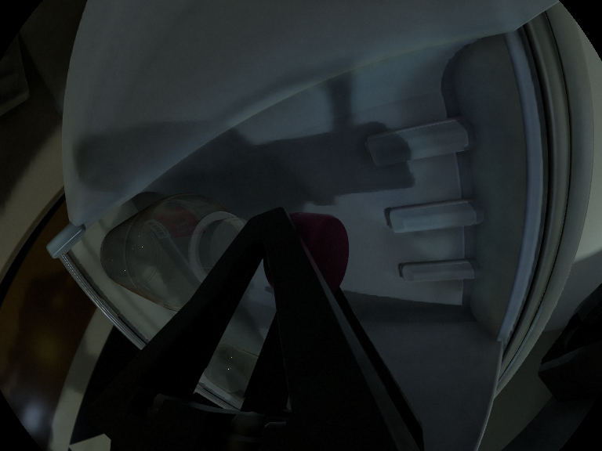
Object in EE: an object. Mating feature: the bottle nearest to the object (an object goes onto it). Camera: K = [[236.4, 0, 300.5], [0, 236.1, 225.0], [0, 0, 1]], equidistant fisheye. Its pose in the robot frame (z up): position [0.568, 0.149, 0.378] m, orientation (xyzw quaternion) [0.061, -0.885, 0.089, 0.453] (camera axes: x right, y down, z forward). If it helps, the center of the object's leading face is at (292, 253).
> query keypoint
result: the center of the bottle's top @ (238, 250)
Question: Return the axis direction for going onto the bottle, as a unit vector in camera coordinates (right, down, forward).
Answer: [-0.81, 0.10, 0.57]

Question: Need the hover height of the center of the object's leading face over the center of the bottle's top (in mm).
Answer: 15.3

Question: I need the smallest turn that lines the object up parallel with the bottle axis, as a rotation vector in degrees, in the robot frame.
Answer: [11, 0, 0]

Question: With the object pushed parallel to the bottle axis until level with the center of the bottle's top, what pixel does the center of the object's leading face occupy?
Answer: (263, 254)

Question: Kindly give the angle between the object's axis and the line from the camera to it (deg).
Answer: 52

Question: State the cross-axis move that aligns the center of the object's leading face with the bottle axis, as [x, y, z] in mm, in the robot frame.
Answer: [13.3, -0.1, 0.0]

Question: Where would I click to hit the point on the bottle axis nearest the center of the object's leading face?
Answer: (268, 249)

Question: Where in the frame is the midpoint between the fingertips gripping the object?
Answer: (294, 244)

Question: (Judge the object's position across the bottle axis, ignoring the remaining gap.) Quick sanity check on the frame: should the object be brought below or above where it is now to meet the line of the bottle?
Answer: Above

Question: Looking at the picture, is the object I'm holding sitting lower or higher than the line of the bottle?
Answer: lower

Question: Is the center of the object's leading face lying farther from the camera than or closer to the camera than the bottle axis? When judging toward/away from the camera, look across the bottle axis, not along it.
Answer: farther

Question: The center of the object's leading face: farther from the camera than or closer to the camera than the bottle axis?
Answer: farther

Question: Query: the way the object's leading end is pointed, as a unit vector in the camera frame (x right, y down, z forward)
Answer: [-0.79, -0.08, 0.61]

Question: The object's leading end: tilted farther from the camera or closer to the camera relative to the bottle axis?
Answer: farther

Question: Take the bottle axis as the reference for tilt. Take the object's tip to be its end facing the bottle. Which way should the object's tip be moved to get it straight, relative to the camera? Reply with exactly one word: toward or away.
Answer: toward

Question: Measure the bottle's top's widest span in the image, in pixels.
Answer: 68

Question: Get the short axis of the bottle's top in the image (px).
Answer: 51
